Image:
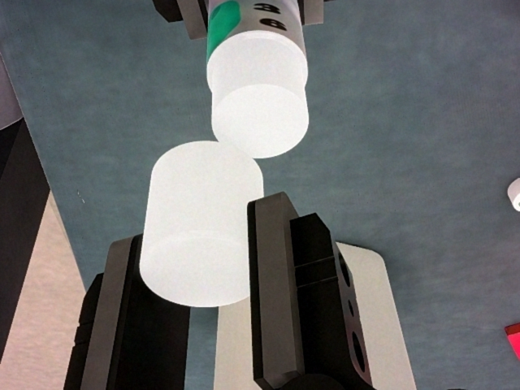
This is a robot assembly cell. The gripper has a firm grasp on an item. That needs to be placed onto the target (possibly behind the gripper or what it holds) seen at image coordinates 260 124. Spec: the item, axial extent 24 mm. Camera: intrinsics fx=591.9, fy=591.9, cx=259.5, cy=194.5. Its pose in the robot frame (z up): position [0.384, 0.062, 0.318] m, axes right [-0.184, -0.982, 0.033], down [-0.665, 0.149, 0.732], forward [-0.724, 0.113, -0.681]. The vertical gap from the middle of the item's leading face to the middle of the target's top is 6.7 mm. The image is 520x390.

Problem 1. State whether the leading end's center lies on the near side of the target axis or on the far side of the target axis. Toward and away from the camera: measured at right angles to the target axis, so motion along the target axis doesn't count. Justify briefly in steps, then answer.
Leading end at (207, 181), target at (260, 124)
Gap along the axis ≈ 6.7 mm
Pushed straight on, it lands at (208, 159)
Its miss has a component of 35.8 px to the far side
Scale that way ≈ 3.49 px/mm
Offset = 35.8 / 3.49 = 10.3 mm
Answer: far side
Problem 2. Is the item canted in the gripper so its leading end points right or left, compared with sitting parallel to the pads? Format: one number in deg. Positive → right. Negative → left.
0
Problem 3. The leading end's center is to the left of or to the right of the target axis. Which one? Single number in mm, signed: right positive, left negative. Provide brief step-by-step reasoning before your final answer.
Leading end at (207, 181), target at (260, 124)
Gap along the axis ≈ 6.7 mm
Pushed straight on, it lands at (208, 159)
Its miss has a component of 52.0 px left
Scale that way ≈ 4.69 px/mm
Offset = 52.0 / 4.69 = 11.1 mm
Answer: -11.1
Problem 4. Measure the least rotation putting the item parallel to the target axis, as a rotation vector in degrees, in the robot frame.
[0, 0, 0]
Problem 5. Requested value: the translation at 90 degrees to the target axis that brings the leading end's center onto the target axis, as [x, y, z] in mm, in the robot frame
[7.6, -13.0, 0.0]
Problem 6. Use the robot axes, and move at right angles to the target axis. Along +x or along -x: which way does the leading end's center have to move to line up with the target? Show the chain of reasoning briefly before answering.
Move right ≈ 11.1 mm, along [-0.21, -0.98, 0.00]
Move to the far side ≈ -10.2 mm, along [-0.98, 0.21, 0.00]
x: 11.1 × -0.21 + -10.2 × -0.98 = 7.7 mm
Answer: +x
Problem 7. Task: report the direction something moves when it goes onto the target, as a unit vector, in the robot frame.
[0.00, 0.00, -1.00]
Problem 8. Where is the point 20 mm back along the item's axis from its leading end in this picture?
(204, 257)
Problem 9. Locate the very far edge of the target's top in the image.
(258, 159)
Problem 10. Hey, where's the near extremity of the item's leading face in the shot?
(205, 140)
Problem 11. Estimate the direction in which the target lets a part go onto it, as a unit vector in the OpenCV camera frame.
[-0.03, -0.73, 0.68]
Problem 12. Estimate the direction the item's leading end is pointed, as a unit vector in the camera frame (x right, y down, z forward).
[-0.03, -0.73, 0.68]
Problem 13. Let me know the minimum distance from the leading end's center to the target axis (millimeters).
15.1 mm
